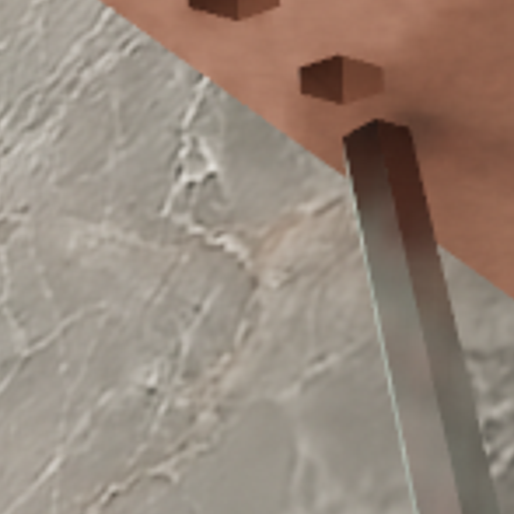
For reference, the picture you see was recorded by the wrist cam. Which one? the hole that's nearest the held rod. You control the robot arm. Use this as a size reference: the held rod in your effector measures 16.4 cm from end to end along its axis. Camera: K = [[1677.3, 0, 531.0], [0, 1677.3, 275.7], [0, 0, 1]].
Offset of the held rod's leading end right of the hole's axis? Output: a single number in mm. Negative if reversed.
2.2

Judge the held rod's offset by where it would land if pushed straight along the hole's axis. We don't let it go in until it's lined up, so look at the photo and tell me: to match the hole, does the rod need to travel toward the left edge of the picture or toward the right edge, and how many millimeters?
Toward the left edge, 2.2 mm

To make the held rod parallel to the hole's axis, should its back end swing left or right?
left

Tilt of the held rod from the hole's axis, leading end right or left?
left

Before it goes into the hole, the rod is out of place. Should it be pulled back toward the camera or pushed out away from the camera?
Pulled back

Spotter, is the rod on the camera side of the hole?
No

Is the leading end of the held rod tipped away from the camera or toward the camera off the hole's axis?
away

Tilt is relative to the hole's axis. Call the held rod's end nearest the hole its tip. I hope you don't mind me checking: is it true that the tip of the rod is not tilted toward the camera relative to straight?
Yes

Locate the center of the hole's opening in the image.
(341, 80)

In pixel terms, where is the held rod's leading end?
(377, 145)

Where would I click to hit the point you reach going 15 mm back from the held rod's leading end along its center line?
(415, 319)

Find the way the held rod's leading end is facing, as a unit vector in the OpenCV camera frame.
[-0.21, -0.76, 0.61]

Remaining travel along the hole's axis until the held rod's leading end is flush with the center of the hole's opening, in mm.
3.0 mm

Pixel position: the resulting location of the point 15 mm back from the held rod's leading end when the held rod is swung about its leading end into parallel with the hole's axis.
(384, 353)

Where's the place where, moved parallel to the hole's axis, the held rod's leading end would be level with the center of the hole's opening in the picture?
(375, 106)
